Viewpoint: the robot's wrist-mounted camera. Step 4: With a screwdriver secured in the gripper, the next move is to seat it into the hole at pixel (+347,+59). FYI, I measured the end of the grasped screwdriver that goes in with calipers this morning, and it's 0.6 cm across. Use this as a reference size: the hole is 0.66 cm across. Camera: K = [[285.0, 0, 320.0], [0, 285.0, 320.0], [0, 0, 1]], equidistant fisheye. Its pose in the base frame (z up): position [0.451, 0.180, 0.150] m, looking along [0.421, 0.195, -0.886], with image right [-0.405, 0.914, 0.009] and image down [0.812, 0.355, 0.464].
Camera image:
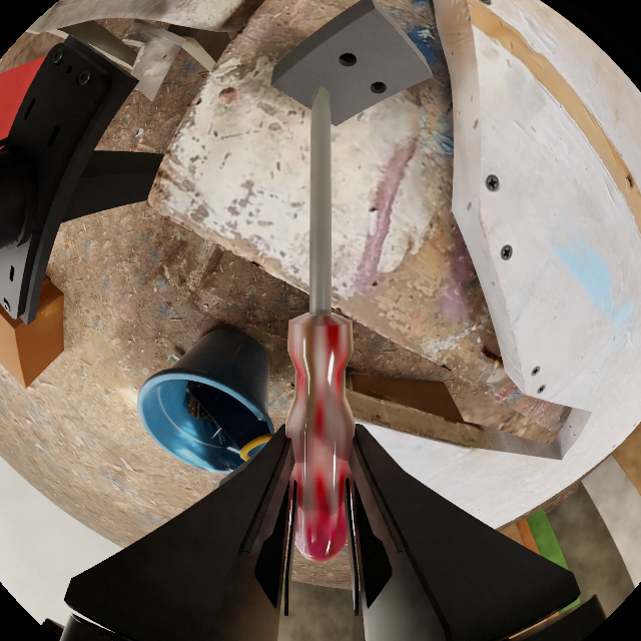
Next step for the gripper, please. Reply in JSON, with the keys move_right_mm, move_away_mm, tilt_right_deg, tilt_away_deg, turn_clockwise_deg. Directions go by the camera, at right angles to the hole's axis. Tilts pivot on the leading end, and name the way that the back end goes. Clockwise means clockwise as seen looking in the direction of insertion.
{"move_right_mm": 9.6, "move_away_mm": 1.8, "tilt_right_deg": 2, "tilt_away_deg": -14, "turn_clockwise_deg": 0}

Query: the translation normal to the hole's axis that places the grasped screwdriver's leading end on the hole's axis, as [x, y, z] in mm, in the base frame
[-3.5, 9.1, -0.7]

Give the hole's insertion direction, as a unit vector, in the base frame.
[-0.76, -0.34, -0.56]

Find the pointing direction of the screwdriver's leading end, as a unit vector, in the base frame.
[-0.86, -0.38, -0.33]

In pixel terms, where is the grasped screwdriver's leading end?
[320, 87]

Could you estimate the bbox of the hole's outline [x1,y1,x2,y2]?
[338, 53, 356, 66]

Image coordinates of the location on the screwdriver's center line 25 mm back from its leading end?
[320, 151]

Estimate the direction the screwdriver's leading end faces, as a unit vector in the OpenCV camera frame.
[0.00, -0.99, -0.14]

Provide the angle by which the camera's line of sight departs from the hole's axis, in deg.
32

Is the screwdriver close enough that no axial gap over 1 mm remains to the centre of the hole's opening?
no

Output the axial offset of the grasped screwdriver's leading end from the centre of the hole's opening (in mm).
20.4

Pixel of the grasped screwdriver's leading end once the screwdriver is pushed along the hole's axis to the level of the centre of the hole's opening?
[320, 57]
